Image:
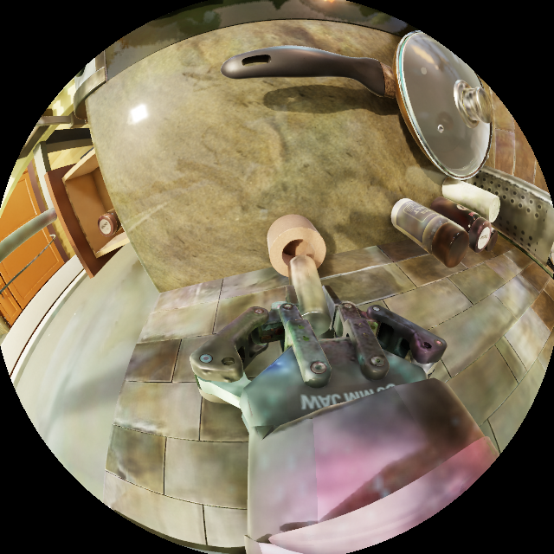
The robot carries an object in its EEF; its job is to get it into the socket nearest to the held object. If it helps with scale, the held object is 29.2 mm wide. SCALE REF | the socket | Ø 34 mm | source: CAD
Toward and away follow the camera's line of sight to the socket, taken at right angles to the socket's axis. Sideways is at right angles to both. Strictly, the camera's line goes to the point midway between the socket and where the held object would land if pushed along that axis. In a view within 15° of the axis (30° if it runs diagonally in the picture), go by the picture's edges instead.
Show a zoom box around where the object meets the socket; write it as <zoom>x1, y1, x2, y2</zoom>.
<zoom>240, 220, 370, 350</zoom>
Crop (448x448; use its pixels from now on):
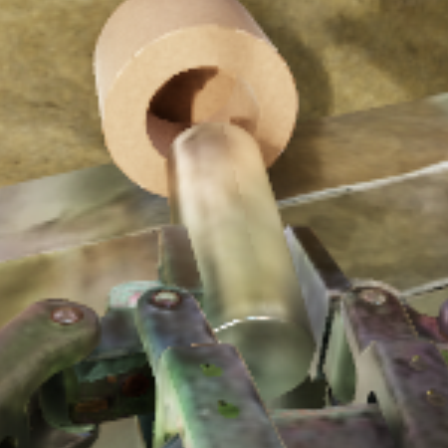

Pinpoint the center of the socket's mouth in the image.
[202, 119]

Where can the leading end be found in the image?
[213, 162]

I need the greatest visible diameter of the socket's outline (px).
116 px

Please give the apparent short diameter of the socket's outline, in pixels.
99 px

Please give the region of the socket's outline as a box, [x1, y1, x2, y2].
[145, 66, 259, 167]

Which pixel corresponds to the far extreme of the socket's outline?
[220, 163]

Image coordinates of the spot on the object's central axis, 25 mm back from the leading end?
[223, 213]

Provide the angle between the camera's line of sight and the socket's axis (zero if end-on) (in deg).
31.4°

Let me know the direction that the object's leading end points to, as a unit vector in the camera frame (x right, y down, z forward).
[-0.01, -0.59, 0.81]

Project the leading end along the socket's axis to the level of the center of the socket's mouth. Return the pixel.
[212, 159]

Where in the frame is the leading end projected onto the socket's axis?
[204, 121]

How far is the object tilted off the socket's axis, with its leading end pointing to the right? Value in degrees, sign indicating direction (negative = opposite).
5.3

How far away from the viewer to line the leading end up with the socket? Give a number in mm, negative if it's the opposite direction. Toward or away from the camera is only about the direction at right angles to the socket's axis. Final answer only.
-14.4

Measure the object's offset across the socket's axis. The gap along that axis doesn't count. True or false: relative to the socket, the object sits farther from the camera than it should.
True
